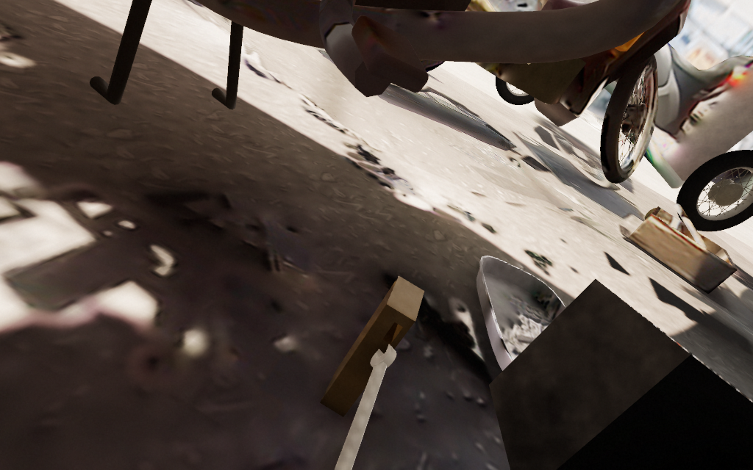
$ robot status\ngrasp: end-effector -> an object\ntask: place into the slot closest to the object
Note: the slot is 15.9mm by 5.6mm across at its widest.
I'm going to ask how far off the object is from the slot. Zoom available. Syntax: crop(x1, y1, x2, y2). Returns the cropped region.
crop(320, 310, 450, 440)
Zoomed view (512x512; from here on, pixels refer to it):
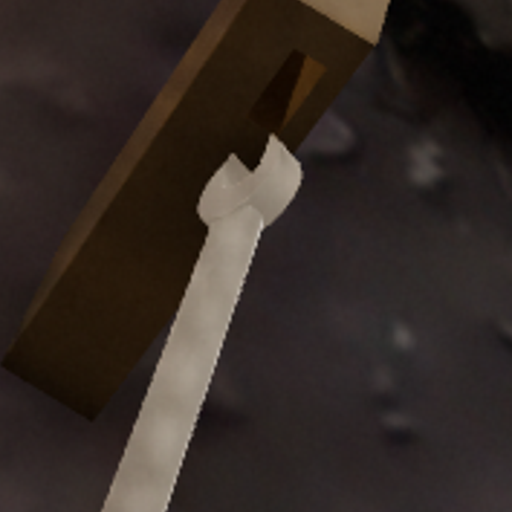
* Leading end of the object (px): x=262, y=154
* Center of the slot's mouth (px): x=285, y=92
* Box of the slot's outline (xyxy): [245, 47, 327, 136]
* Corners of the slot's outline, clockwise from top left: x=294, y=47, x=327, y=68, x=277, y=136, x=245, y=116
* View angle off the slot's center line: 40°
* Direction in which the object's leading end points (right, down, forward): [0.26, -0.39, 0.88]
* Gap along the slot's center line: 7 mm
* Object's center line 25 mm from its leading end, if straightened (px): x=217, y=279
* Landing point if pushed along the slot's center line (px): x=273, y=123
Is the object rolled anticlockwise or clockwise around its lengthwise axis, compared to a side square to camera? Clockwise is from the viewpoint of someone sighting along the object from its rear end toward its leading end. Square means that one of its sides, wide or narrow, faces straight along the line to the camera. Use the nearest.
Clockwise
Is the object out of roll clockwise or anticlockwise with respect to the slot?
Clockwise
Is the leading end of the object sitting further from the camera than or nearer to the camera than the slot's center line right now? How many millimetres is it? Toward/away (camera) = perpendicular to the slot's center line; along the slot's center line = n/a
6 mm further
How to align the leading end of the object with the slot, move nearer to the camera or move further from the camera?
Nearer
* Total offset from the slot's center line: 6 mm
